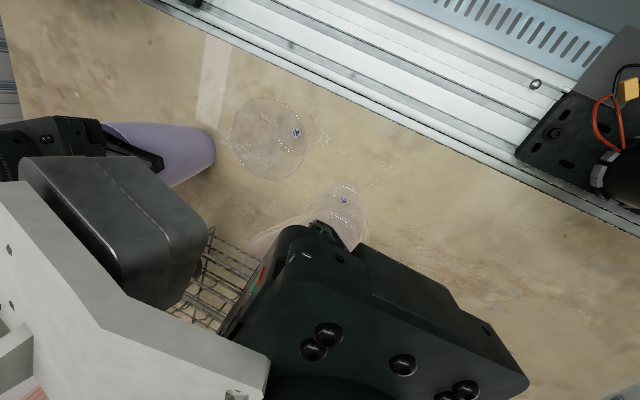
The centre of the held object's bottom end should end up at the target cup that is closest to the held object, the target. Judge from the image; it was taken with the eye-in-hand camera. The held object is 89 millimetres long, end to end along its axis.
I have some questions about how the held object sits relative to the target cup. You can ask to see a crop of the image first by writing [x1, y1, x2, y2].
[260, 150, 390, 280]
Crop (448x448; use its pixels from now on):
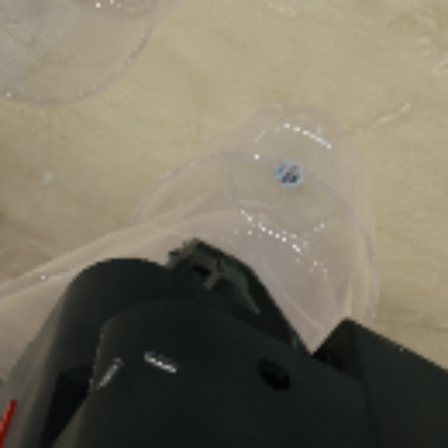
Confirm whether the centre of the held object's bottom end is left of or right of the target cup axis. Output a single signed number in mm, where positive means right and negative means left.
3.7
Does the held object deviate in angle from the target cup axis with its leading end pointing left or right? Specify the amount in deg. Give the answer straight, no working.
Right, 9.2 deg
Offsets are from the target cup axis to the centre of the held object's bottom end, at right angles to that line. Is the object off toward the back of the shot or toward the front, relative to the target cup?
Toward the front
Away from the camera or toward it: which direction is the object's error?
Toward the camera.
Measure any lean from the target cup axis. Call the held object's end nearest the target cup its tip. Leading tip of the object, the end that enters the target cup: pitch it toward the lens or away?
Toward the lens
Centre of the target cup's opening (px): x=245, y=275
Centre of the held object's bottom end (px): x=253, y=289
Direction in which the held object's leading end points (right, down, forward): [0.38, -0.26, 0.89]
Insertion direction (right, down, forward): [0.25, -0.37, 0.89]
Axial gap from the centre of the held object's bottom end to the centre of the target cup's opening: 12.2 mm
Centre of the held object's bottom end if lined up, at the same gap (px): x=237, y=295
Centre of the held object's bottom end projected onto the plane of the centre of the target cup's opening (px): x=260, y=269
